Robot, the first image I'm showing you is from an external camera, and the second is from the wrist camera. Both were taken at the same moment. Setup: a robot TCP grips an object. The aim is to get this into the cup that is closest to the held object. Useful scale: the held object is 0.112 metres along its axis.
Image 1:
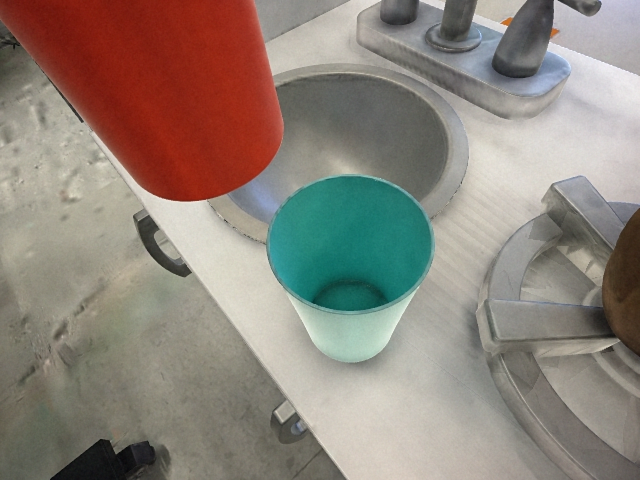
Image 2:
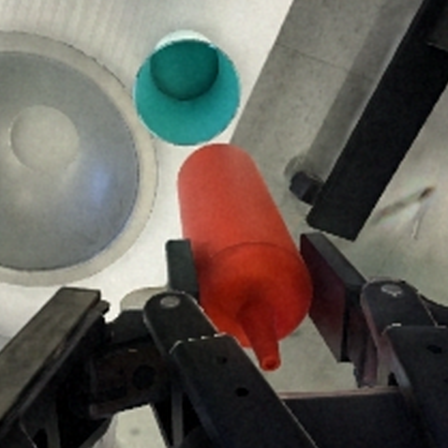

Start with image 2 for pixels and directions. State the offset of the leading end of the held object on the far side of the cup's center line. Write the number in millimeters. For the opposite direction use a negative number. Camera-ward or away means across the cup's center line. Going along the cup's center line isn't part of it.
+30
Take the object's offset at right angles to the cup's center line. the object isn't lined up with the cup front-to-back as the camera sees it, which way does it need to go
forward, toward the camera
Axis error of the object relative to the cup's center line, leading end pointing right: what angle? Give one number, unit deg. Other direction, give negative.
-2
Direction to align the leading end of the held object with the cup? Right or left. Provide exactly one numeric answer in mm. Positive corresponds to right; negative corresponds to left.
-7
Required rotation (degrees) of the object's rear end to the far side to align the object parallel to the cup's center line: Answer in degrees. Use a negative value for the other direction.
-1
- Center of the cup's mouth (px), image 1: x=348, y=235
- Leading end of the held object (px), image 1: x=208, y=143
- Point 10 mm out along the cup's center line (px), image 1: x=348, y=214
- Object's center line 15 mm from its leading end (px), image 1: x=178, y=82
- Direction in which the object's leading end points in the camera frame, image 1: [0.11, 0.52, 0.85]
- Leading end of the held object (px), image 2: x=217, y=180
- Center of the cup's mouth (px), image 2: x=187, y=94
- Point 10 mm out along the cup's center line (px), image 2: x=187, y=100
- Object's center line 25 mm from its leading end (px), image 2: x=224, y=206
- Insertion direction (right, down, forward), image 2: [0.04, -0.43, 0.90]
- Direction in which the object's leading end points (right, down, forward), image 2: [0.00, -0.45, 0.89]
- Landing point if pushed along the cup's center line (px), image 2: x=212, y=153
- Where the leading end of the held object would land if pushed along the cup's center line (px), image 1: x=246, y=231
